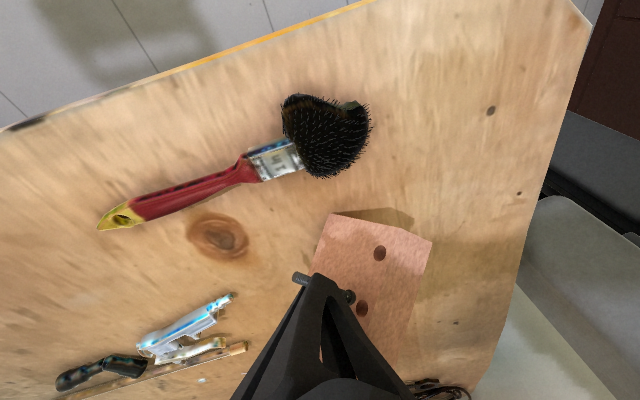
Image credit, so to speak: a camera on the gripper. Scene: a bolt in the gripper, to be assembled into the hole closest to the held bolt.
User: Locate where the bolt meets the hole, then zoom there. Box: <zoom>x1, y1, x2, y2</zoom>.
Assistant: <zoom>310, 240, 410, 340</zoom>
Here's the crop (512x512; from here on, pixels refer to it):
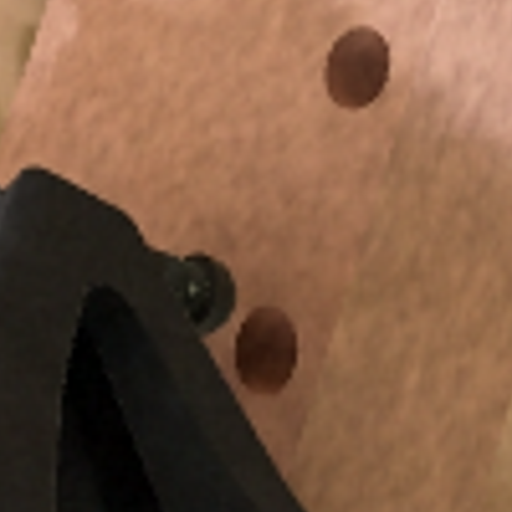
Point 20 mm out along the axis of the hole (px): (138, 324)
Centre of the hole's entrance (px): (265, 350)
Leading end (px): (216, 301)
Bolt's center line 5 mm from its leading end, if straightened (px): (184, 293)
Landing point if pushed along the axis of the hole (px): (292, 318)
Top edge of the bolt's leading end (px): (225, 263)
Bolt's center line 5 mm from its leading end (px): (184, 288)
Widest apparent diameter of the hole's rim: 94 px
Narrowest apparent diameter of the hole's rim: 63 px
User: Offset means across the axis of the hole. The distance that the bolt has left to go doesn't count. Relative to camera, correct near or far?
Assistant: Far
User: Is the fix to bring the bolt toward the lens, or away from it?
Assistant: Away from the lens, 3.6 mm.
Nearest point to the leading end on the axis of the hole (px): (189, 334)
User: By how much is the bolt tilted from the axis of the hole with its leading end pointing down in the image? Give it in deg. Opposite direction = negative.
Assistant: +6.3
